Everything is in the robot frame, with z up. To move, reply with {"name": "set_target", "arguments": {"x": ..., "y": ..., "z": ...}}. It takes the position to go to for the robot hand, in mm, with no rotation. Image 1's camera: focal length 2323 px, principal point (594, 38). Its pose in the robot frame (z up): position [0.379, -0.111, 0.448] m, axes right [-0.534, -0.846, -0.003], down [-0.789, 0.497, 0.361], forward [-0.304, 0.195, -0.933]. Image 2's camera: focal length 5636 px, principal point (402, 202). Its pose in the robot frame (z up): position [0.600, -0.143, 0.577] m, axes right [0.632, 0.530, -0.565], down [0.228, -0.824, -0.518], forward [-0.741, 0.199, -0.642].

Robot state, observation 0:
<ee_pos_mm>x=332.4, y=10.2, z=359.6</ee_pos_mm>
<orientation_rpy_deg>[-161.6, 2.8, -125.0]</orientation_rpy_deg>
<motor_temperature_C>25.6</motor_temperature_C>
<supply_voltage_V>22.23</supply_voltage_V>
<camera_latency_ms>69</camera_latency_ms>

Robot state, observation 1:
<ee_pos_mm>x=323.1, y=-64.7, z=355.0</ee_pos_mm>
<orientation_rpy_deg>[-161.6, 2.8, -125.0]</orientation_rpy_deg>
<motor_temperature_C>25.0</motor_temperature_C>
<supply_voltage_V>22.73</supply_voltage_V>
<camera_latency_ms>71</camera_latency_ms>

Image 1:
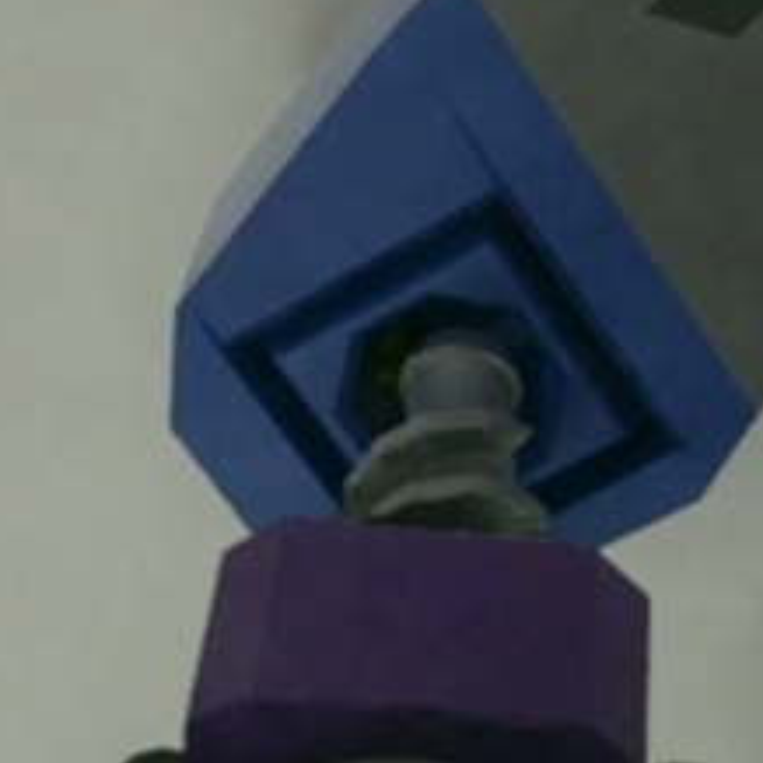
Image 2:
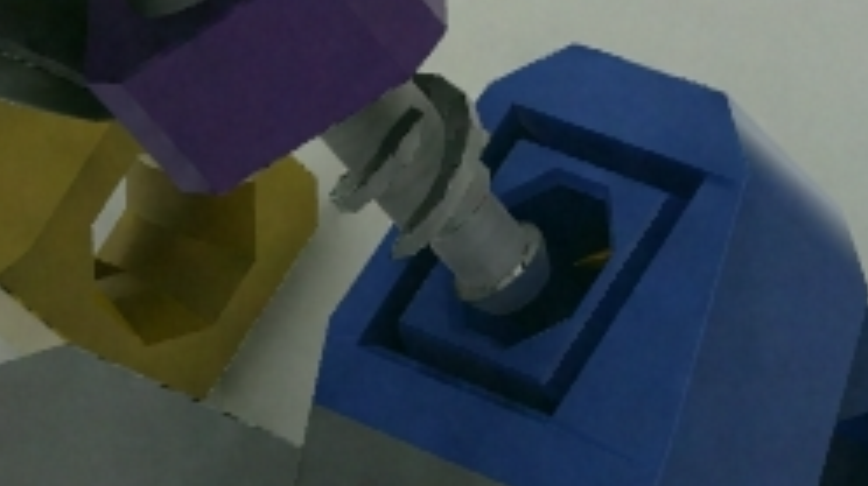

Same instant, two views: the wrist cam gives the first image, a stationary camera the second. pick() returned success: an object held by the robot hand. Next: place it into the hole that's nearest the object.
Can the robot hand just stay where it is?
{"name": "set_target", "arguments": {"x": 323.1, "y": -64.7, "z": 355.0}}
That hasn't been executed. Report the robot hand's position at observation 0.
x=332.4, y=10.2, z=359.6
